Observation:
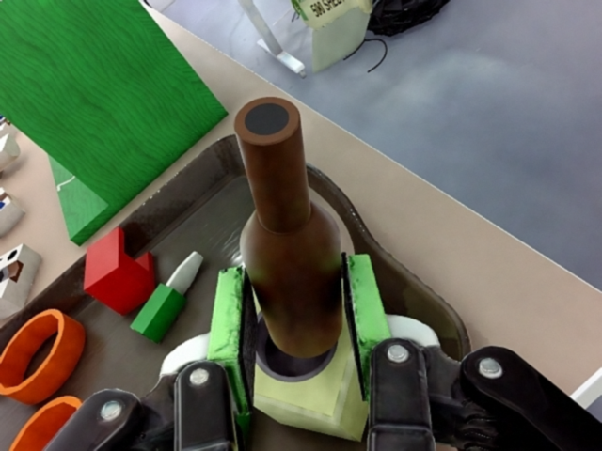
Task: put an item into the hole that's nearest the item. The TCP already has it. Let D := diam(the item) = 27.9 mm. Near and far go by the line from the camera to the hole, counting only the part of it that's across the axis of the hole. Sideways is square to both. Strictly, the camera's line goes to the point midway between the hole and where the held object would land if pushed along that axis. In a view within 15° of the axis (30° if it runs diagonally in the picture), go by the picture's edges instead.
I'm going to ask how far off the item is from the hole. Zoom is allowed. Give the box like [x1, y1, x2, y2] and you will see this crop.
[120, 101, 470, 451]
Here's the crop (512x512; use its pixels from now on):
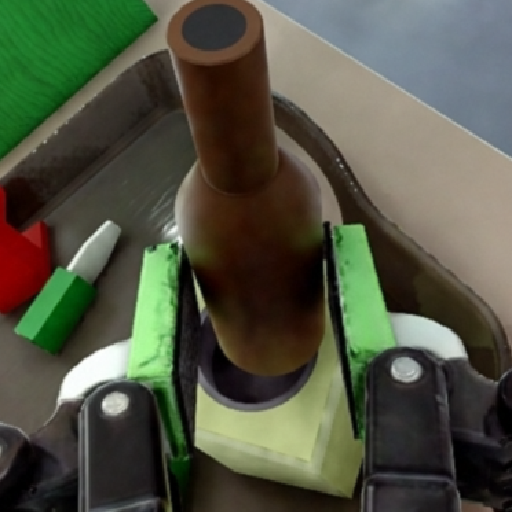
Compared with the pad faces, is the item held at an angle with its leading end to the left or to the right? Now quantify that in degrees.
0 degrees
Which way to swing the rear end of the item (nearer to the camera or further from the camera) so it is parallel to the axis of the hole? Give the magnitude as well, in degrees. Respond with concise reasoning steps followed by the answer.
Leading end at (270, 322)
50 mm back along its center line: (251, 224)
If it were straight, that would be at (235, 249)
The difference has a component of 14.6 px further from the camera
At about 4.61 px/mm, that's 14.6 / 4.61 = 3.2 mm
Its rear end leans asin(3.2 / 50) = 4° that way, so its leading end points nearer to the camera
Final answer: nearer, 4 degrees
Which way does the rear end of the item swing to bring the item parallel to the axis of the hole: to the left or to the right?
left
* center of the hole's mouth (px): (253, 344)
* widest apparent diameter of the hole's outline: 117 px
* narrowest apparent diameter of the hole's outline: 111 px
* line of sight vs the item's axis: 23 degrees
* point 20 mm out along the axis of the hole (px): (240, 323)
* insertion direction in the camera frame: [0.14, 0.46, 0.88]
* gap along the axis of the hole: 13.1 mm
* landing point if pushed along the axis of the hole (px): (277, 336)
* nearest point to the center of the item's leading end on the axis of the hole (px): (245, 331)
